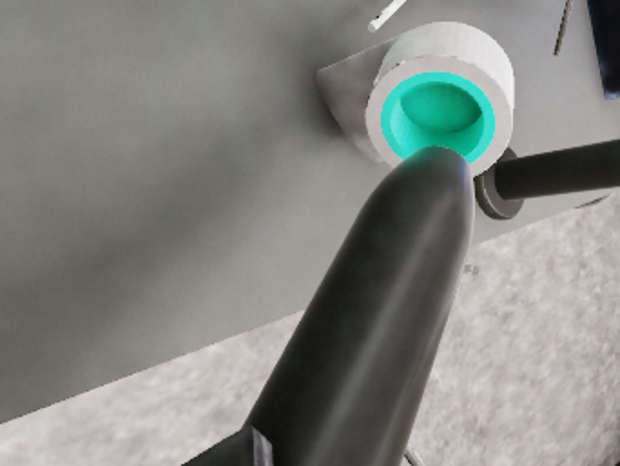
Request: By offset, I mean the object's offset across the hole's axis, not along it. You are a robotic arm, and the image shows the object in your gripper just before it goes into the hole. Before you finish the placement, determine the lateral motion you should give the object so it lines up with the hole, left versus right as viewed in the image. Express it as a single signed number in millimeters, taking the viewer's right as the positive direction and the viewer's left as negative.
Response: -5 mm

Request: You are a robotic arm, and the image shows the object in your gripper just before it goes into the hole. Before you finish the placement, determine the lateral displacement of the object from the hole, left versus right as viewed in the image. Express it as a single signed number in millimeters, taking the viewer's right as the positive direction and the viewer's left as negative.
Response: +5 mm

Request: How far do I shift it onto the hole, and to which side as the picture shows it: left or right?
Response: 5 mm to the left

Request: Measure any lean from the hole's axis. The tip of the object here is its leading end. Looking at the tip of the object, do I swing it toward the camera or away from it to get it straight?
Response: Away

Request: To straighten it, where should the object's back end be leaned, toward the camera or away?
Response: It should be leaned toward the camera.

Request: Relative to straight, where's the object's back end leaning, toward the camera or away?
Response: It's leaning away from the camera.

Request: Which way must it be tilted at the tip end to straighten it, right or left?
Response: left

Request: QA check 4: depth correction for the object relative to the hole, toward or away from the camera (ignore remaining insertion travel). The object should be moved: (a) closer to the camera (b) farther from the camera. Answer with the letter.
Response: a
